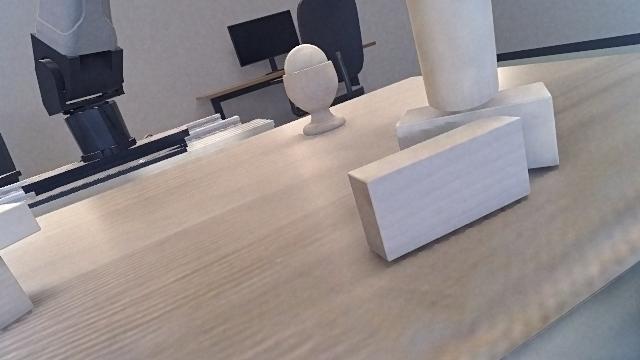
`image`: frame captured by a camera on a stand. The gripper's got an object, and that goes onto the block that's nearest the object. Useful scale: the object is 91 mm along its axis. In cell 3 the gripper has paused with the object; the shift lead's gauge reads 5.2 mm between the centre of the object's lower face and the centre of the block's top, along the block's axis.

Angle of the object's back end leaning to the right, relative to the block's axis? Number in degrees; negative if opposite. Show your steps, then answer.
Leading end at (462, 93)
30 mm back along its center line: (451, 27)
If it were straight, that would be at (449, 23)
The difference has a component of 1.2 px to the right
At about 2.64 px/mm, that's 1.2 / 2.64 = 0.5 mm
Its back end leans asin(0.5 / 30) = 1° that way, so its leading end points to the left
So: 1
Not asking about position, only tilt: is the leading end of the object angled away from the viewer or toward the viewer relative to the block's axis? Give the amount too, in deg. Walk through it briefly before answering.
If it were straight, the object would be seen about 79° from end-on
It's seen about 62° from end-on
Its back end leans 79 - 62 = 17° toward the viewer, so its leading end points away from the viewer
So: Away, 17°
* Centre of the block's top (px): (467, 103)
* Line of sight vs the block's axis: 77°
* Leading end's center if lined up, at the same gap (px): (465, 92)
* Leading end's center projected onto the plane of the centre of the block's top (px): (464, 104)
